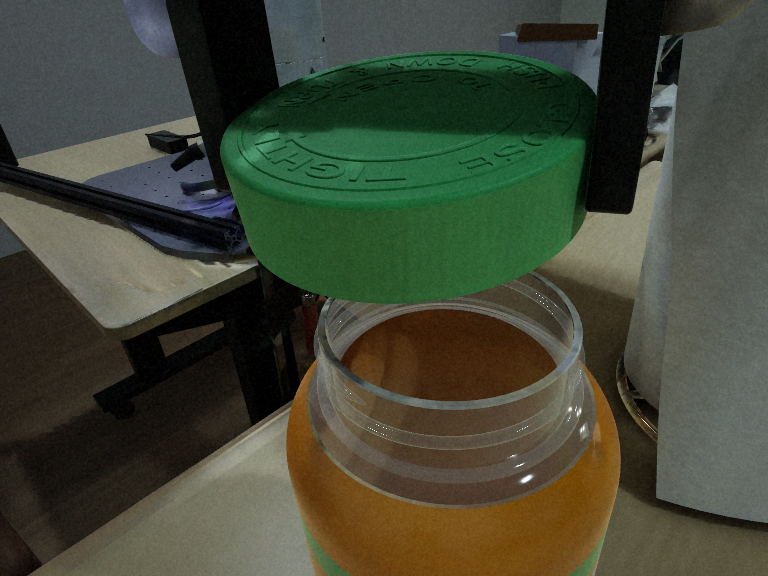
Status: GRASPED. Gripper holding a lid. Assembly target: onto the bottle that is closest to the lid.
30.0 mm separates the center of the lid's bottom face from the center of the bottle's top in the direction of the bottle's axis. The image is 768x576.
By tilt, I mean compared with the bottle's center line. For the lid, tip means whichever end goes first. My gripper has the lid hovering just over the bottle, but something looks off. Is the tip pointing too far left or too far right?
Too far right.
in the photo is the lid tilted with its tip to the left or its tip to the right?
right
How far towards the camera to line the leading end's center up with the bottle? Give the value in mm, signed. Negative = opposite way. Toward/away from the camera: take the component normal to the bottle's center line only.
2.0
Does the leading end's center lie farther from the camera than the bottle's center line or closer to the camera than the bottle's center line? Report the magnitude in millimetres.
farther, 2.0 mm
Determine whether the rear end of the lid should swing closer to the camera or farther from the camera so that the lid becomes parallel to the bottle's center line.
farther
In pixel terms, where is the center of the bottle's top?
[445, 313]
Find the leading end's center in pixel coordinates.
[411, 192]
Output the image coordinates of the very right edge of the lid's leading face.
[583, 179]
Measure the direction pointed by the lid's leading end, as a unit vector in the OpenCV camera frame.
[0.12, 0.76, 0.64]
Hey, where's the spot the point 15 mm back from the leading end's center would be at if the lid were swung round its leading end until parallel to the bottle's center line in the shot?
[408, 119]
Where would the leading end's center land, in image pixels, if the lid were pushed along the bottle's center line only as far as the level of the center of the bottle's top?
[415, 308]
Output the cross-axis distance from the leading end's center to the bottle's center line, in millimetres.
7.6 mm
